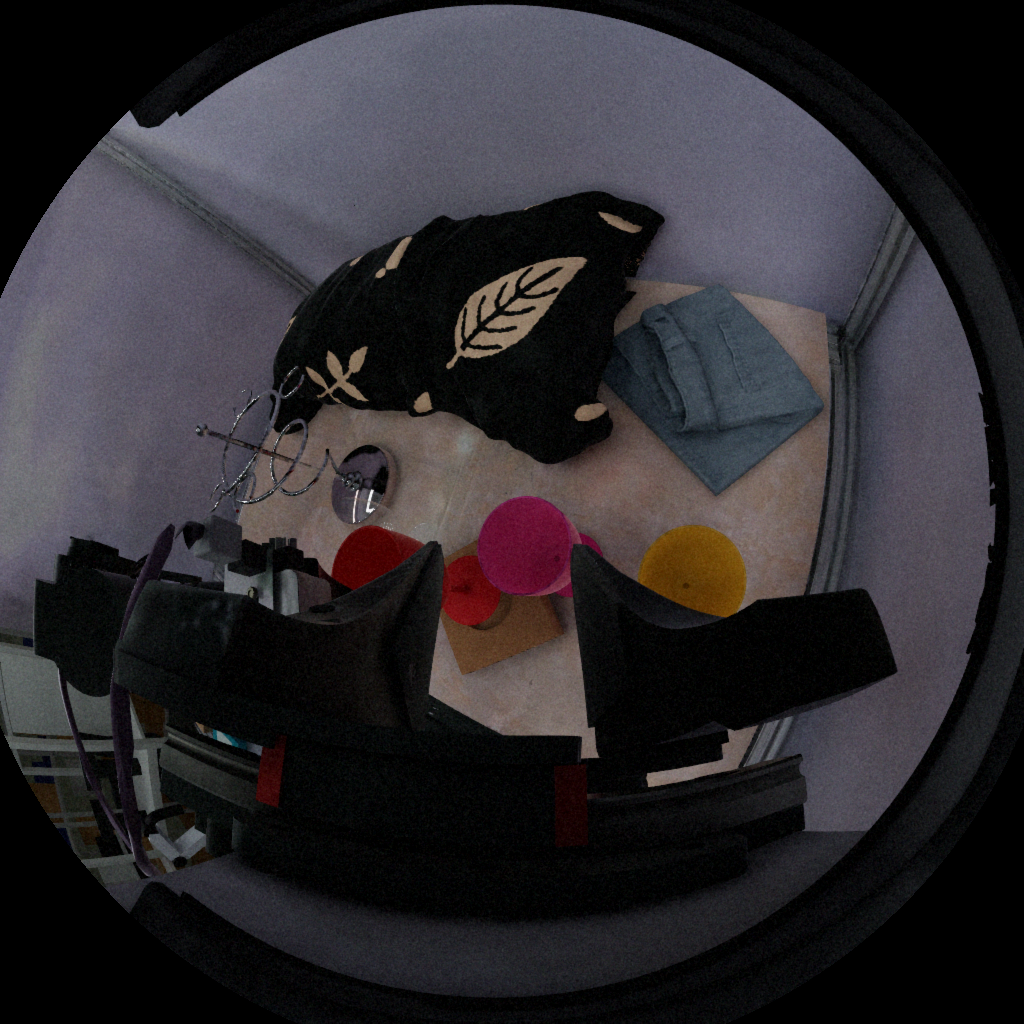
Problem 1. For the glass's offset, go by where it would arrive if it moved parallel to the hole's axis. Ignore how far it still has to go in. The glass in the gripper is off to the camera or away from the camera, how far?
To the camera, 5.3 mm.

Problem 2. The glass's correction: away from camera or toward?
Away from the camera.

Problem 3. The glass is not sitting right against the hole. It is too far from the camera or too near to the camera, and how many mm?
Too near to the camera, by 5.3 mm.

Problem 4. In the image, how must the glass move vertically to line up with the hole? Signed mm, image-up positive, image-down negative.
-6.9 mm
